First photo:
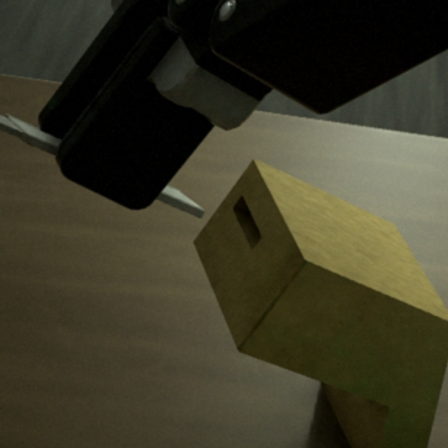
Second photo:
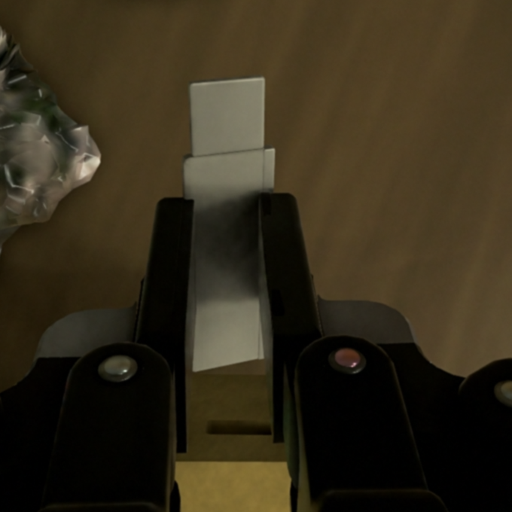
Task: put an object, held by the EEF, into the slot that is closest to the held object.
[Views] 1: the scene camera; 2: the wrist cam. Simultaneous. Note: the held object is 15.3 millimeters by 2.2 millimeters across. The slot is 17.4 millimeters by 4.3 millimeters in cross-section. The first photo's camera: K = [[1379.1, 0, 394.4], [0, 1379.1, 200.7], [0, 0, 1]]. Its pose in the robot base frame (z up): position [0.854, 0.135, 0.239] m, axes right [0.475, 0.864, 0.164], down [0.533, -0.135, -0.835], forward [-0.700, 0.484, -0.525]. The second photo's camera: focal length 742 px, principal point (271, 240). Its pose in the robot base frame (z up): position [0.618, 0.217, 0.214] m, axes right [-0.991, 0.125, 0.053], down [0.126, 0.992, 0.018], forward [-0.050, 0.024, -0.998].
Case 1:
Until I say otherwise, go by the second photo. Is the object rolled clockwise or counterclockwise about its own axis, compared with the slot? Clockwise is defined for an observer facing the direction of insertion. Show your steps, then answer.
Across its leading end, its midline runs from (189, 370) to (266, 354)
Matched to the slot, that would run from (188, 362) to (268, 362)
So it's rolled about 17° counterclockwise
Answer: Counterclockwise
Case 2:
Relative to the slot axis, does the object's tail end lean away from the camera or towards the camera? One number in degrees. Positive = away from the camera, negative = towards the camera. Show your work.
Leading end at (228, 362)
50 mm back along its center line: (227, 114)
If it were straight, that would be at (233, 113)
The difference has a component of 1.2 px towards the camera
At about 2.22 px/mm, that's 1.2 / 2.22 = 0.5 mm
Its tail end leans asin(0.5 / 50) = 1° that way, so its leading end points away from the camera
Answer: -1
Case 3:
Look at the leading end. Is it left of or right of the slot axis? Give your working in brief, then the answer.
Leading end at (228, 362), slot at (248, 427)
Gap along the axis ≈ 17.1 mm
Pushed straight in, it lands at (227, 428)
Its miss has a component of 21.2 px left
Scale that way ≈ 4.93 px/mm
Offset = 21.2 / 4.93 = 4.3 mm
Answer: Left
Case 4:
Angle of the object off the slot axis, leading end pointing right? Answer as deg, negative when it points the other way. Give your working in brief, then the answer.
Leading end at (228, 362)
50 mm back along its center line: (227, 114)
If it were straight, that would be at (233, 113)
The difference has a component of 5.3 px left
At about 6.36 px/mm, that's 5.3 / 6.36 = 0.8 mm
Its tail end leans asin(0.8 / 50) = 1° that way, so its leading end points right
Answer: +1
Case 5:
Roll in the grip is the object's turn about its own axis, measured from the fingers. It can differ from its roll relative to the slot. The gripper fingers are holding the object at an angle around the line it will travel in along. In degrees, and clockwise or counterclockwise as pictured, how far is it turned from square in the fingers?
16 degrees, counterclockwise
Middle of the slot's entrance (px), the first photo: (247, 222)
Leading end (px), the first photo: (191, 204)
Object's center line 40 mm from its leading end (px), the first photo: (30, 135)
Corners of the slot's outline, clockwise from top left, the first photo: (242, 194), (262, 236), (252, 250), (232, 208)
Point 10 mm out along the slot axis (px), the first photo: (211, 206)
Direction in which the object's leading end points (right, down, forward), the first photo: [0.72, 0.35, 0.60]
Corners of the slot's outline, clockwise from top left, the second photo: (205, 420), (290, 420), (291, 435), (205, 435)
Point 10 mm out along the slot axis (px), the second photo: (249, 389)
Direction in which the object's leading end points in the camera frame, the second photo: [-0.03, 0.86, 0.51]
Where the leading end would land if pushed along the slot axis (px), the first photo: (253, 231)
